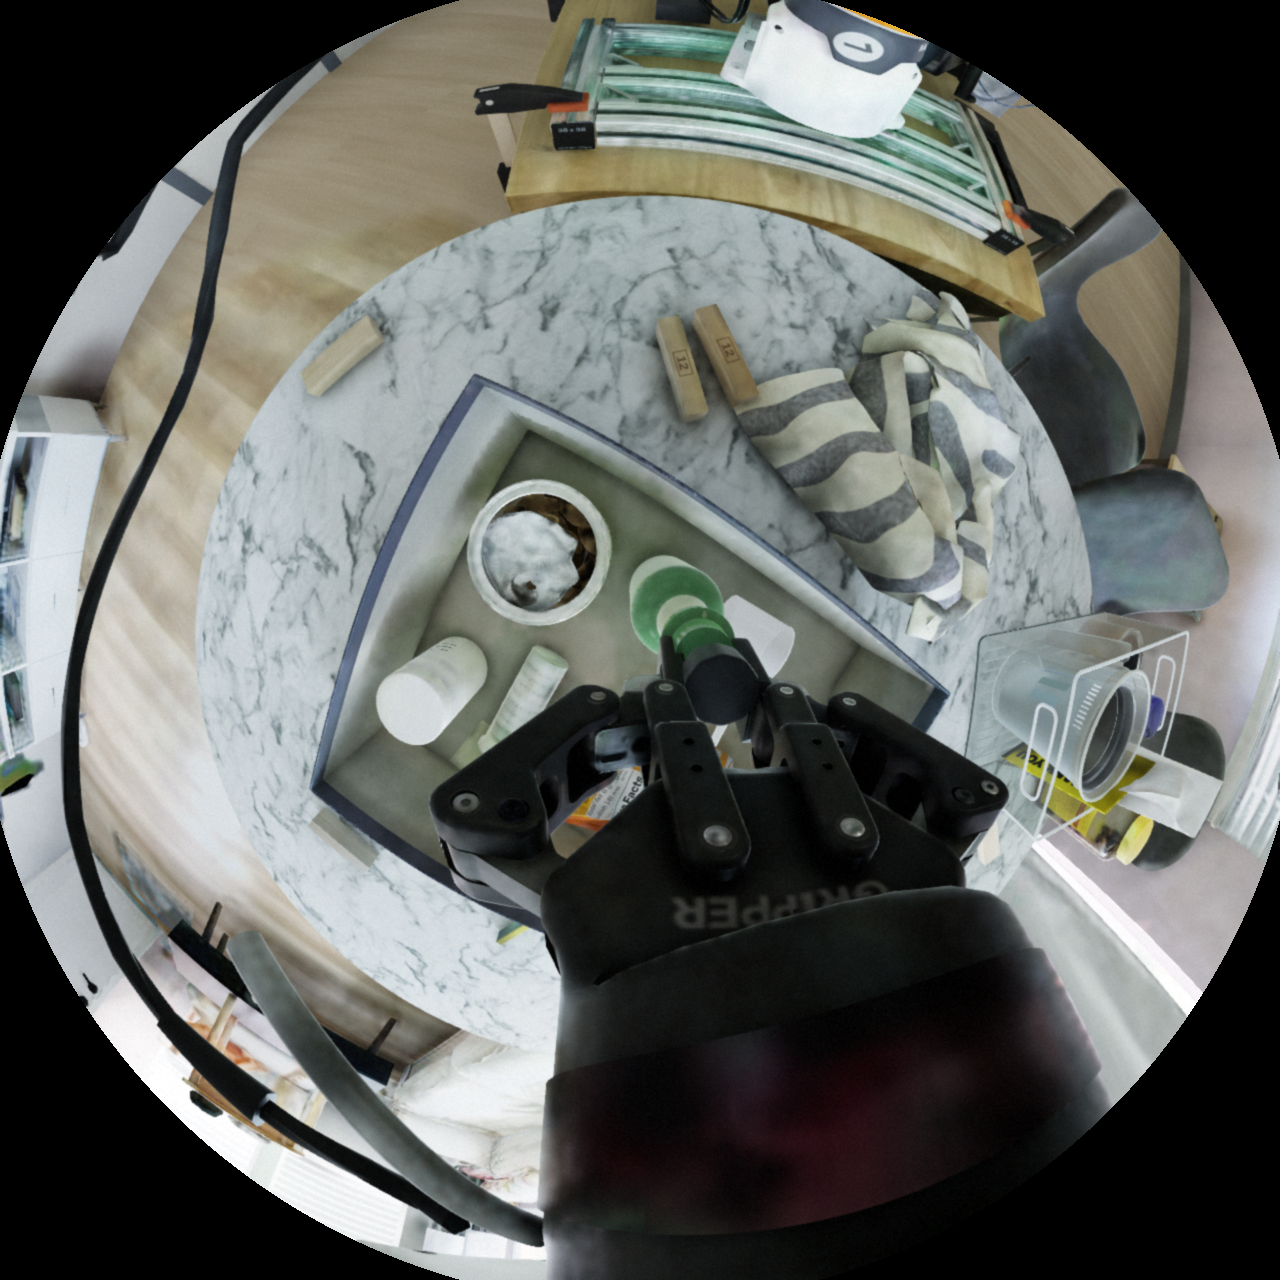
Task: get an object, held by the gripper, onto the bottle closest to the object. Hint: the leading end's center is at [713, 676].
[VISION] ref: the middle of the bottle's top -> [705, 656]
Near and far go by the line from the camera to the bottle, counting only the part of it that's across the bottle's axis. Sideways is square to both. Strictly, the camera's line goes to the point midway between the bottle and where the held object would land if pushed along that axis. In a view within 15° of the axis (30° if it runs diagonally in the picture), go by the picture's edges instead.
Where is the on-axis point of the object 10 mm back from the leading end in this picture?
[719, 686]

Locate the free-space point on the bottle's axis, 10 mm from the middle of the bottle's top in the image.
[710, 665]

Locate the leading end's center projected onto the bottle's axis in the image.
[708, 662]

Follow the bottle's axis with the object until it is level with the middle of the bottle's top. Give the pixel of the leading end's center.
[710, 670]

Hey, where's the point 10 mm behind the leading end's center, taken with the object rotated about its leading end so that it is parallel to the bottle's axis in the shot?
[719, 686]

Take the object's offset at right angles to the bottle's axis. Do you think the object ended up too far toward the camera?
No

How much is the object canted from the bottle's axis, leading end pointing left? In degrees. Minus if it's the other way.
-0.7
